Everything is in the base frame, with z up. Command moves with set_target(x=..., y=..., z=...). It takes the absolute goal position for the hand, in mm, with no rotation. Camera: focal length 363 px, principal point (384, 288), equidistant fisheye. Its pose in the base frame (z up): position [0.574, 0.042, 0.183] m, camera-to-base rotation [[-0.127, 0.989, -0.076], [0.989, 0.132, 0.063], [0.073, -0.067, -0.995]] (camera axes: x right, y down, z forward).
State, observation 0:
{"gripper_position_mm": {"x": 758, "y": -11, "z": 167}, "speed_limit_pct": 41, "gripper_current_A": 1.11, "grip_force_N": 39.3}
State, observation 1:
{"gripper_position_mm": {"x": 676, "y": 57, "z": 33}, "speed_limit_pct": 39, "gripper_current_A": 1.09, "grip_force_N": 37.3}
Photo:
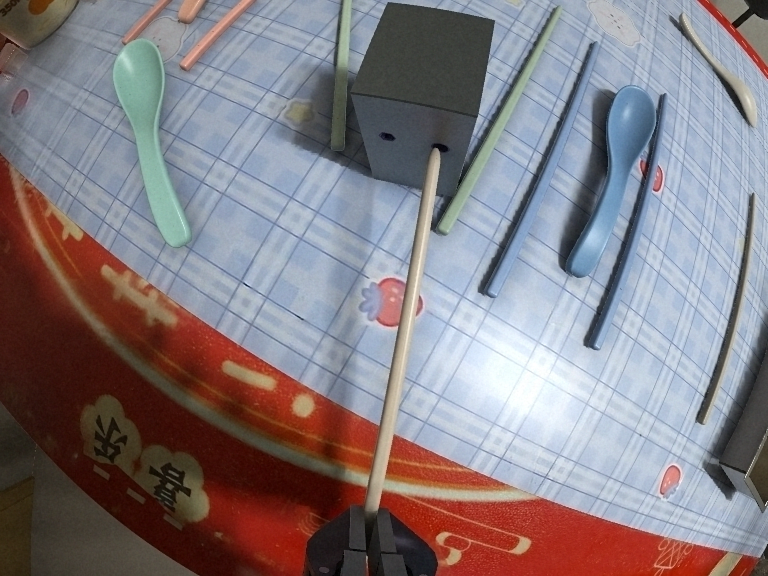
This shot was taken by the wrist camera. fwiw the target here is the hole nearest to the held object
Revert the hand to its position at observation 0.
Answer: set_target(x=758, y=-11, z=167)

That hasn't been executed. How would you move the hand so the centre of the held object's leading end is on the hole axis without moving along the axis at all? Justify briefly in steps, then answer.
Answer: Now at {"x": 676, "y": 57, "z": 33}
Move by {"x": 0, "y": 2, "z": 1}
x: 676 + 0 = 676
y: 57 + 2 = 59
z: 33 + 1 = 34
=> set_target(x=676, y=59, z=34)
